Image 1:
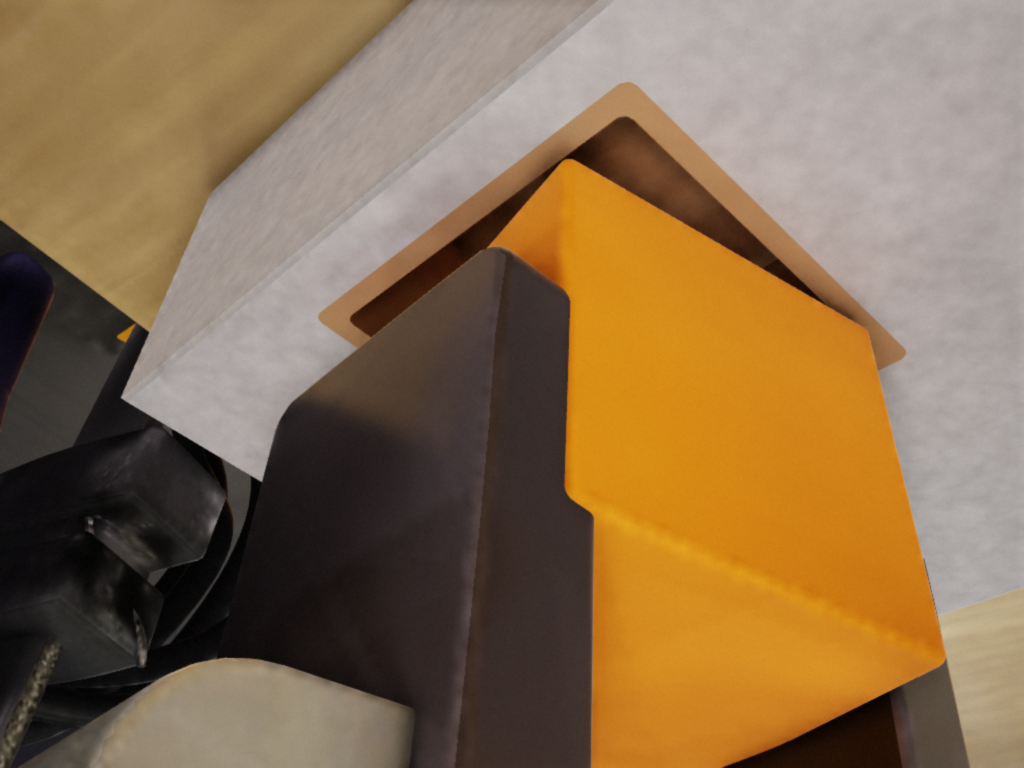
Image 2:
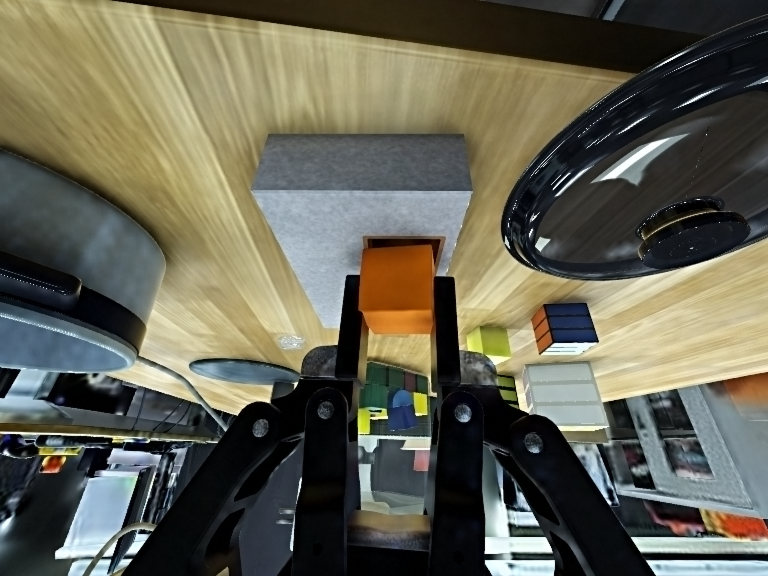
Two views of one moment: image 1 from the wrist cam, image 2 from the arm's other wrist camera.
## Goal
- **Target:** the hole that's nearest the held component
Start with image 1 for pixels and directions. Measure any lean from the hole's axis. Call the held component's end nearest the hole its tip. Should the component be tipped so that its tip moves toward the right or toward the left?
Its tip should move toward the right.
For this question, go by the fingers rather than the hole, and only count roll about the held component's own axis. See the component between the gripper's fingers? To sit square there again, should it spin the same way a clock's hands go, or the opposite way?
It should spin the same way as a clock's hands, by 9°.
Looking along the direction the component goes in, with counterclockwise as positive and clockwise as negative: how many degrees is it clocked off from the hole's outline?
11°
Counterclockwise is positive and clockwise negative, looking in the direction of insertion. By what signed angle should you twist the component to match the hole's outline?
-11°
